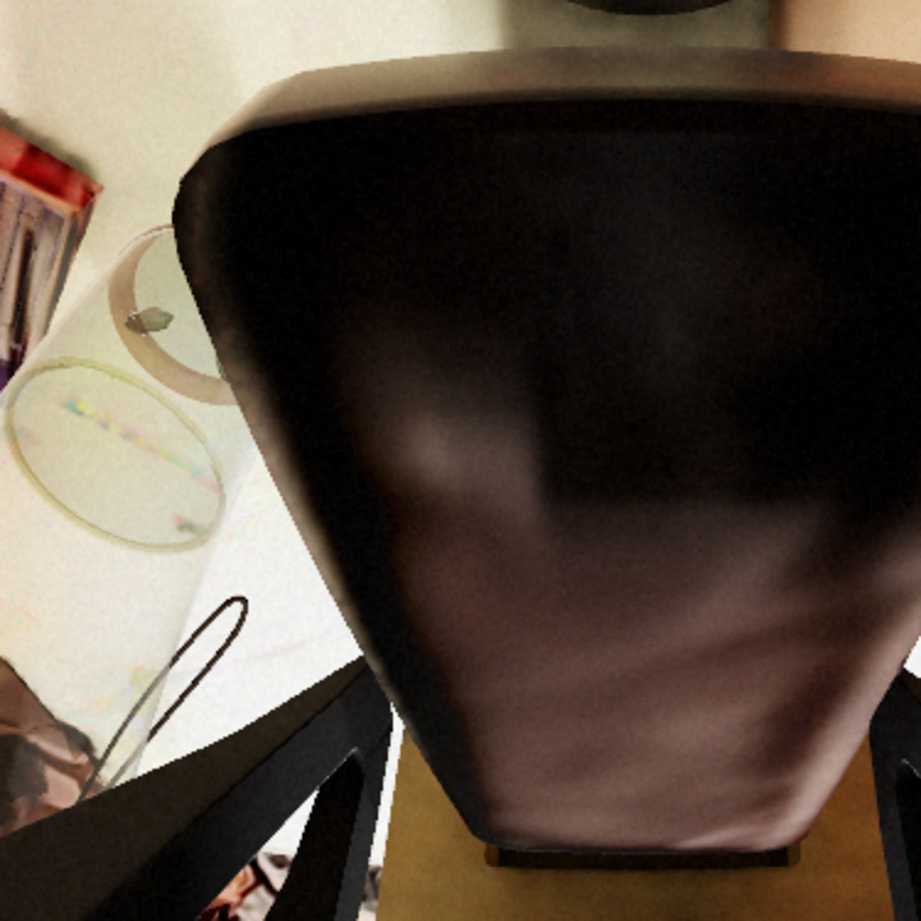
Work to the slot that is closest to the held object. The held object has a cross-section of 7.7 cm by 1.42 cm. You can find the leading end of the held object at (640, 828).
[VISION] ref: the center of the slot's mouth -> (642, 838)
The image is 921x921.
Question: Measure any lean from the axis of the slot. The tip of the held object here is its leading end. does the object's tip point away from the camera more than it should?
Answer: yes
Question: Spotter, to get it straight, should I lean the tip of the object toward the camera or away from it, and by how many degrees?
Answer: Toward the camera, 2°
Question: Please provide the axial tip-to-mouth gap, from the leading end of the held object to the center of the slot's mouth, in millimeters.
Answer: 14
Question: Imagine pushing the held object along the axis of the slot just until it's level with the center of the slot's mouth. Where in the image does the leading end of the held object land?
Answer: (640, 845)
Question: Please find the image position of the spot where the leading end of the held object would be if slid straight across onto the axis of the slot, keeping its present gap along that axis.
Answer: (642, 820)
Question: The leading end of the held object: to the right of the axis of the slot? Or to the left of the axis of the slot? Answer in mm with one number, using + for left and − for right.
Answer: 1
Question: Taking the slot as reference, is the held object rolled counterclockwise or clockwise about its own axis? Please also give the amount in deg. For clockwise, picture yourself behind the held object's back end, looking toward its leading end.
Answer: 0°
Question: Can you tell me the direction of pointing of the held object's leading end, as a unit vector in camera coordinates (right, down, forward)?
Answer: [-0.01, 0.66, 0.75]
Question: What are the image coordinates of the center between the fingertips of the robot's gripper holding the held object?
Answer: (631, 698)
